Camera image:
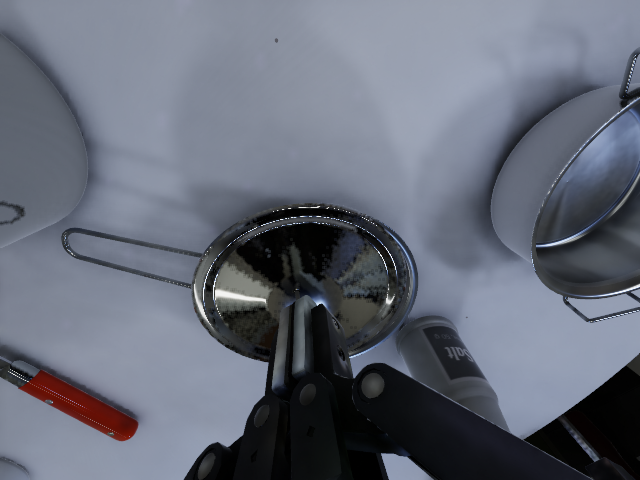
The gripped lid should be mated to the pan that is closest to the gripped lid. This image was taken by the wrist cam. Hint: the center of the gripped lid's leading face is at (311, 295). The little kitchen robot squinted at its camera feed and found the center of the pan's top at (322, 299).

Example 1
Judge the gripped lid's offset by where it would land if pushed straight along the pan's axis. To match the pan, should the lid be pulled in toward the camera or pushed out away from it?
Pushed out
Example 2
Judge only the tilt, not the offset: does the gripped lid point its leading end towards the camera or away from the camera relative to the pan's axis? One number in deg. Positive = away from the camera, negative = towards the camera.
-5
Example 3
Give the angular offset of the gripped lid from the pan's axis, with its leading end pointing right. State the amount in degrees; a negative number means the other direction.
-3
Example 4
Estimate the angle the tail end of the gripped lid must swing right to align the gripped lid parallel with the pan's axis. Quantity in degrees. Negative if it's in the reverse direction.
-3
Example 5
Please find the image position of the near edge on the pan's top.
(315, 207)
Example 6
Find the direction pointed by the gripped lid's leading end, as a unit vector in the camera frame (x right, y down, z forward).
[-0.14, -0.52, 0.84]
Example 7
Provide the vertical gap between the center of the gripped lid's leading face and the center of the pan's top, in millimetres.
6.0 mm
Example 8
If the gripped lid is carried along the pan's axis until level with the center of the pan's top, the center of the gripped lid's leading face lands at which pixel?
(310, 287)
